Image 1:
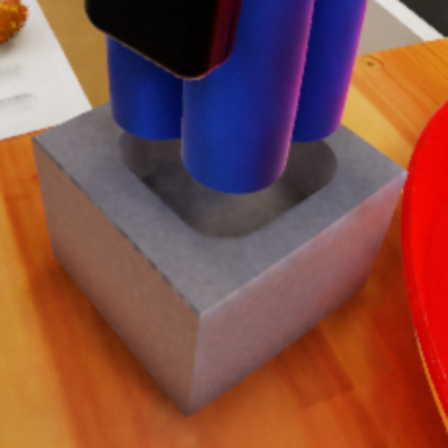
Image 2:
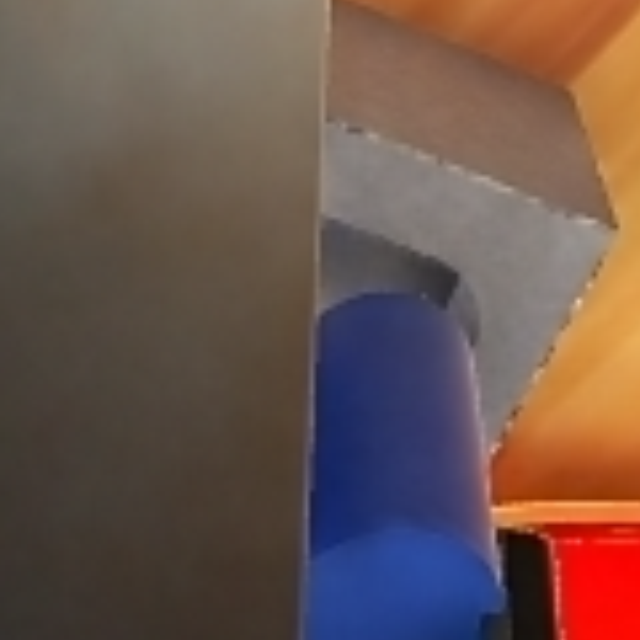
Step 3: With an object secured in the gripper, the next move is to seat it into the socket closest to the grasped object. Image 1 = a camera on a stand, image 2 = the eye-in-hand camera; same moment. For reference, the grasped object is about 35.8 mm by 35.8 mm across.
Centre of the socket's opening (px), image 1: (227, 152)
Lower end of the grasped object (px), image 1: (227, 108)
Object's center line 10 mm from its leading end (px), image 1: (231, 64)
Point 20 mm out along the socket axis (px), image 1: (234, 67)
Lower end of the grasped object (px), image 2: (275, 416)
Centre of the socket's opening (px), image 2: (282, 364)
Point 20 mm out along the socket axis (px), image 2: (282, 469)
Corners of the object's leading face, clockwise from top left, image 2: (147, 226), (497, 313), (389, 585), (68, 511)
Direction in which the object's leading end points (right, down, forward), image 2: [0.03, -0.48, 0.87]
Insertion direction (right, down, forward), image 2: [0.02, -0.47, 0.88]
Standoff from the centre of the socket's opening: 11.1 mm
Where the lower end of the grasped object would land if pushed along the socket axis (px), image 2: (276, 361)
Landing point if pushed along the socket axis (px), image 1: (223, 153)

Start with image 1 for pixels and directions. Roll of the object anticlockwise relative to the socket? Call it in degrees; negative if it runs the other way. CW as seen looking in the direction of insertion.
7
